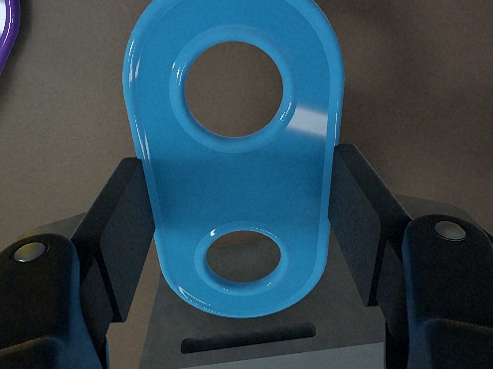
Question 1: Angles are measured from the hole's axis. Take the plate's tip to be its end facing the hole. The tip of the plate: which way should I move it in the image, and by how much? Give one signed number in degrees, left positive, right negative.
-6°
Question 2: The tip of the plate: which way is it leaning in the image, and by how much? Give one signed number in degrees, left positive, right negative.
6°
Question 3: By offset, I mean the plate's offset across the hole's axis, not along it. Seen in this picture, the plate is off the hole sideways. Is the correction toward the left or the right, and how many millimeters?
Toward the left, 1.8 mm
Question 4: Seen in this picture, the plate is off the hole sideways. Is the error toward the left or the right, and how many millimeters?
Toward the right, 1.8 mm
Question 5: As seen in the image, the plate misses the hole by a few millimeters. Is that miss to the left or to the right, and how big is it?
To the right, 1.8 mm
